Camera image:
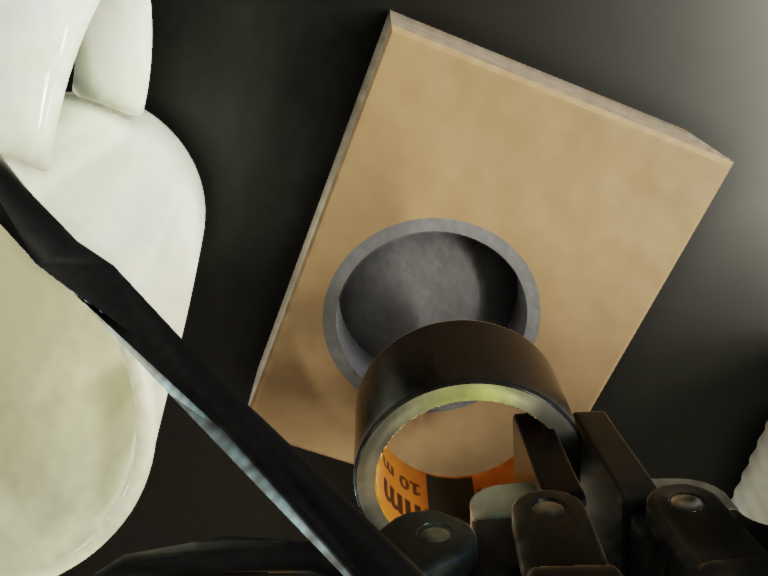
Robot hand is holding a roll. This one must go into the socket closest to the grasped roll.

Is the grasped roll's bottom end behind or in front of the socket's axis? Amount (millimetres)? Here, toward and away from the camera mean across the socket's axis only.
behind, 9.7 mm

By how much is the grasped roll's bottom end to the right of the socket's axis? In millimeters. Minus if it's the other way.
+3.1

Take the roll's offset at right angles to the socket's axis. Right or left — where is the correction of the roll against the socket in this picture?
Left

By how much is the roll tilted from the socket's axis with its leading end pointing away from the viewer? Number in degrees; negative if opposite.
-1
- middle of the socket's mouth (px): (431, 321)
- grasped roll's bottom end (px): (457, 409)
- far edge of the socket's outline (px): (443, 401)
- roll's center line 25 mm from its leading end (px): (467, 478)
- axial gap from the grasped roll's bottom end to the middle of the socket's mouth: 27.0 mm
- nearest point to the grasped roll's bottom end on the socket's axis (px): (438, 375)
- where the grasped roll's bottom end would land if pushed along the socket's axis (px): (448, 352)
